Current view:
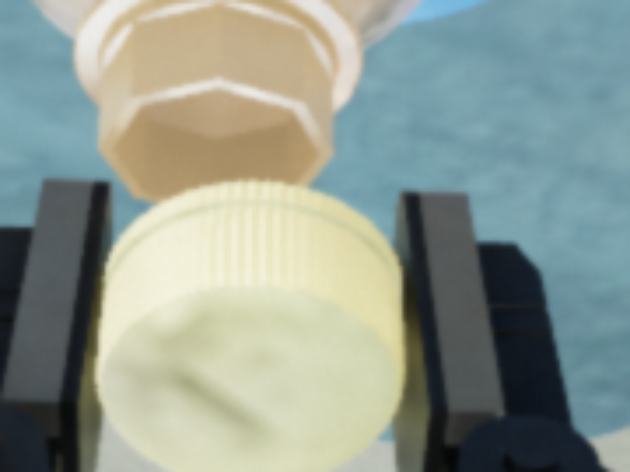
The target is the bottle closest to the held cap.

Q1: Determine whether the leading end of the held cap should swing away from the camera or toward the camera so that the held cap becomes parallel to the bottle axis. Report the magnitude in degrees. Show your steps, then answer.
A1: If it were straight, the held cap would be seen about 58° from end-on
It's seen about 44° from end-on
Its tail end leans 58 - 44 = 14° toward the camera, so its leading end points away from the camera
=> Toward, 14°
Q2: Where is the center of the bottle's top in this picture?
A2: (215, 152)
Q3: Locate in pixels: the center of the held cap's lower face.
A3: (253, 292)
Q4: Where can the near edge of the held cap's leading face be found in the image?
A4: (256, 179)
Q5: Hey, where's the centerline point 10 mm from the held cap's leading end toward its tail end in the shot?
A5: (252, 364)
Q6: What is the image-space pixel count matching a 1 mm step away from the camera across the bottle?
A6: 5.5
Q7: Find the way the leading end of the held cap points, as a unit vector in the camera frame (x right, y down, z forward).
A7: [-0.04, -0.69, 0.73]
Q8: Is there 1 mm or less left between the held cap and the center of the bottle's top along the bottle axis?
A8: No
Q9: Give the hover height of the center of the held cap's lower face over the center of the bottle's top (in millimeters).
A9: 18.8 mm
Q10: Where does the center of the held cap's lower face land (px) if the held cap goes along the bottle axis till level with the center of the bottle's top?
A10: (254, 143)
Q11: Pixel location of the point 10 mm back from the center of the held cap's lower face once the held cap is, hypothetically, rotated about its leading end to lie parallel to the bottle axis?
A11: (252, 378)
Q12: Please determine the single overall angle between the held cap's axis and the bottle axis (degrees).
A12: 14°
